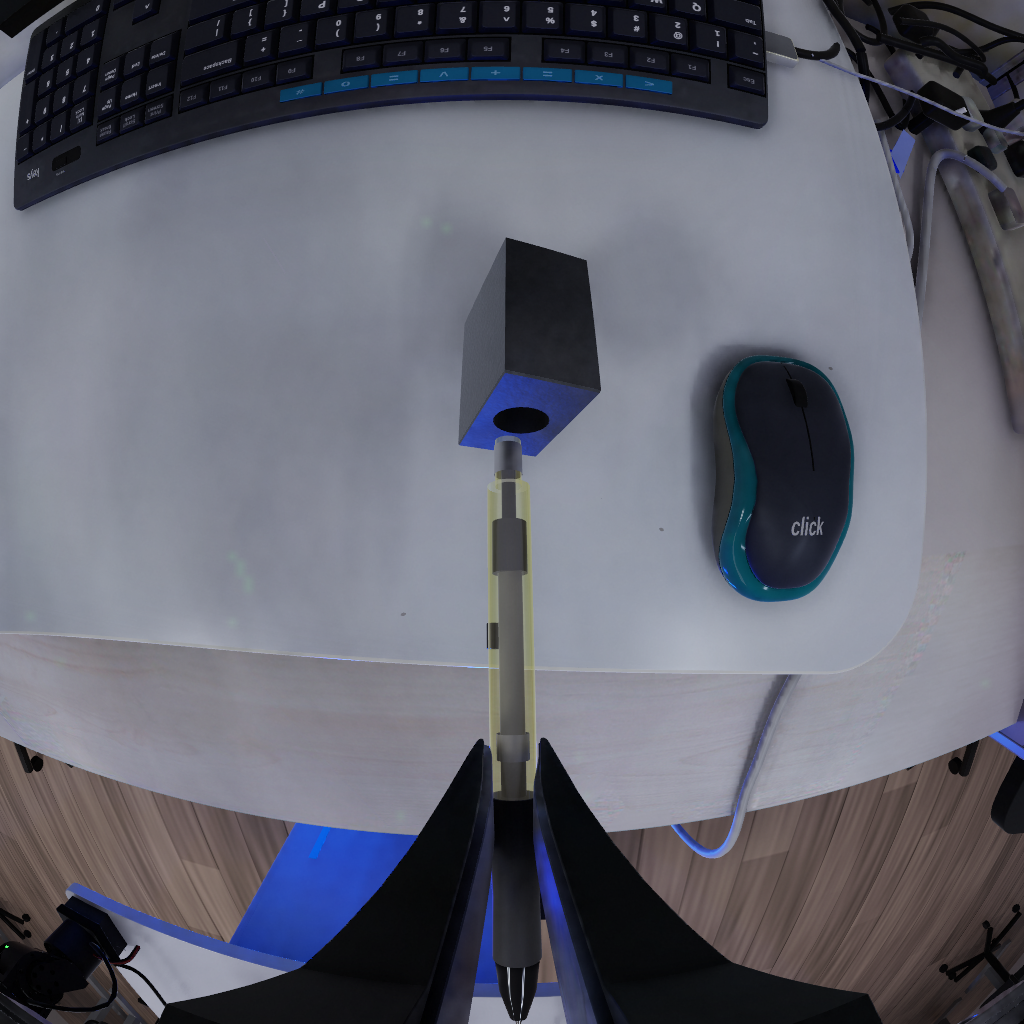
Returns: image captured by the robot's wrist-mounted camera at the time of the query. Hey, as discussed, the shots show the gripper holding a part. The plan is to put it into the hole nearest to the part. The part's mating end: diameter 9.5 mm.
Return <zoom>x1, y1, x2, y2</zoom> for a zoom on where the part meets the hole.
<zoom>350, 370, 610, 630</zoom>
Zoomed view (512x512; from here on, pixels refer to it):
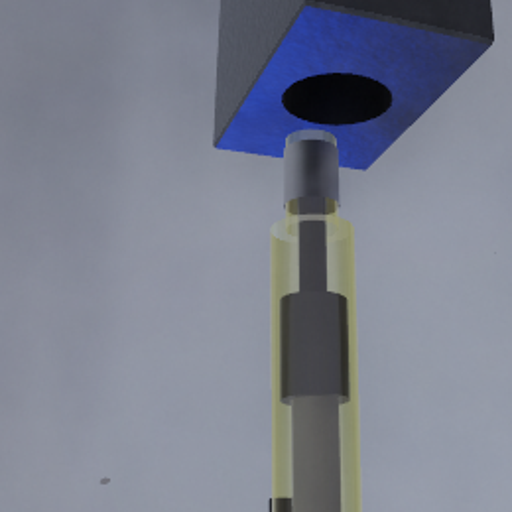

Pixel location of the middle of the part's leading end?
(310, 140)

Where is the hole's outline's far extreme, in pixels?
(336, 125)

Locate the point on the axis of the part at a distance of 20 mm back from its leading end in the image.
(313, 303)

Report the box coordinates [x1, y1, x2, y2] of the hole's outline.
[281, 72, 392, 125]

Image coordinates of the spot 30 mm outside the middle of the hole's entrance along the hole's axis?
(339, 337)

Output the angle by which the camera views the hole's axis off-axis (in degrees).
62

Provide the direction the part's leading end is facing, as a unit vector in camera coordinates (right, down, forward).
[-0.02, -0.95, 0.31]

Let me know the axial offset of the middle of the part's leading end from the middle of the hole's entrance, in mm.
6.7

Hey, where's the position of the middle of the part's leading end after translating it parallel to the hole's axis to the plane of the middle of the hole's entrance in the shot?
(310, 90)

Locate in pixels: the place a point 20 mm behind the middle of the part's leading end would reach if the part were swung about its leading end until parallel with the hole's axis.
(310, 303)

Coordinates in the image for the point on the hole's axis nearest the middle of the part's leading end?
(337, 149)

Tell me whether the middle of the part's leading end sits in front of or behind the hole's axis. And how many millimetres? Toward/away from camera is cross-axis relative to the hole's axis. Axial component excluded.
2.5 mm in front

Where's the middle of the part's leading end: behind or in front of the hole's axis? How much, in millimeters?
2.5 mm in front

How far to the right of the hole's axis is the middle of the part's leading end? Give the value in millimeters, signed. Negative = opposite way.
-3.2

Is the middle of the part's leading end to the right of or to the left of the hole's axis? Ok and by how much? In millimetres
3.2 mm left
